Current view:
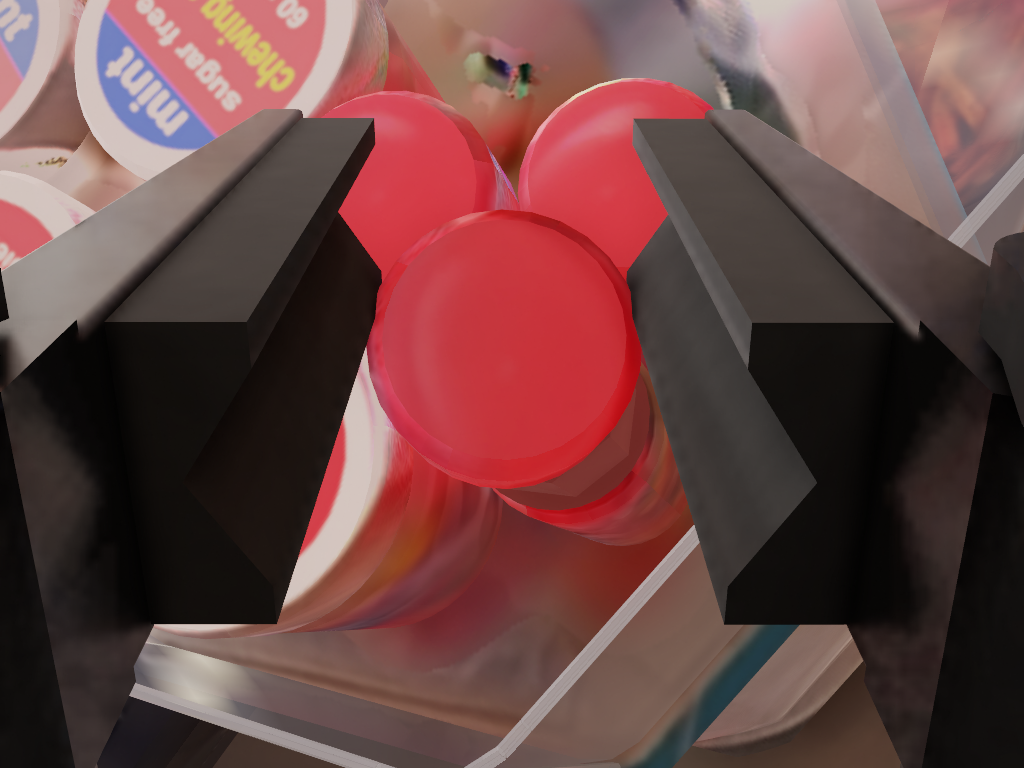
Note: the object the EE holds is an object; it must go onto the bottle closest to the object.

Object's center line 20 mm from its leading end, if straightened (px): (458, 326)

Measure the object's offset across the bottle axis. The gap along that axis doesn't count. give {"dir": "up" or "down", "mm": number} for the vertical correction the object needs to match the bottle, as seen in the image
{"dir": "down", "mm": 2}

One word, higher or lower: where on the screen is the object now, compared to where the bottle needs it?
higher
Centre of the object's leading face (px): (504, 367)
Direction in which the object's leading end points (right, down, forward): [-0.01, 0.14, 0.99]
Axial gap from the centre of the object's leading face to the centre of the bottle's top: 7 mm
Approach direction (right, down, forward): [0.23, 0.19, 0.95]

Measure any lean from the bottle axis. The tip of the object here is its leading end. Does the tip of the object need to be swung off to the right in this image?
Yes.

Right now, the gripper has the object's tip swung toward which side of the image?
Left
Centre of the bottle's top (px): (527, 391)
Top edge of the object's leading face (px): (504, 249)
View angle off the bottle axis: 17 deg
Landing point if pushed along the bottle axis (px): (517, 379)

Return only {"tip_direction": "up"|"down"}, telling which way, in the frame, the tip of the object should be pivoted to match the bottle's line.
{"tip_direction": "down"}

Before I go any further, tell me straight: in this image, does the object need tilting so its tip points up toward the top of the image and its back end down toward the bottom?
No
